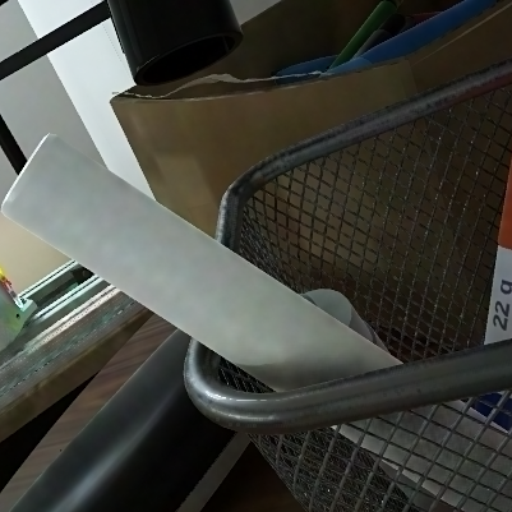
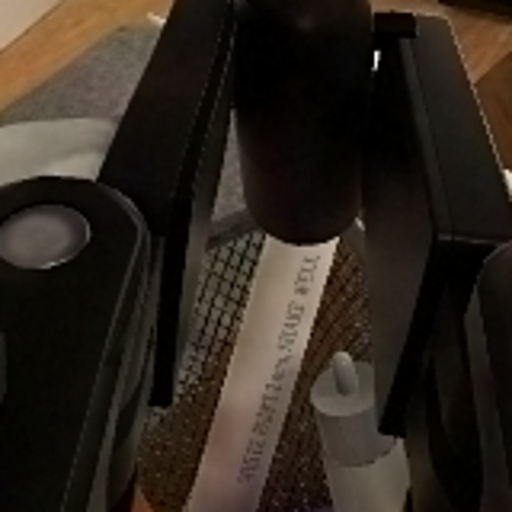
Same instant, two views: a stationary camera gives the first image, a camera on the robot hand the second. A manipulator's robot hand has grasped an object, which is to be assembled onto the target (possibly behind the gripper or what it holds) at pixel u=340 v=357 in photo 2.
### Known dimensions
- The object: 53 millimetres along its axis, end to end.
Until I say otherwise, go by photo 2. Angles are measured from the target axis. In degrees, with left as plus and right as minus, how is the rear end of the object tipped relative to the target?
-5.9°
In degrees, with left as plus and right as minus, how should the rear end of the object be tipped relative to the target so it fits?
+5.9°
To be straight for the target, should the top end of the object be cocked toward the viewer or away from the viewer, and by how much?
Away from the viewer, 24.1°
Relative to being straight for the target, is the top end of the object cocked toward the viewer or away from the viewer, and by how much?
Toward the viewer, 24.1°
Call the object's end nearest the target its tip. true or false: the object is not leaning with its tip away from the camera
false
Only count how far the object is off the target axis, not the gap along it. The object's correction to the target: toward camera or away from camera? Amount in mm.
Away from camera, 2.6 mm.
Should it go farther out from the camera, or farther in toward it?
Farther out from the camera, 2.6 mm.
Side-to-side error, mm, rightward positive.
2.2 mm
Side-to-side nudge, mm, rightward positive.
-2.2 mm
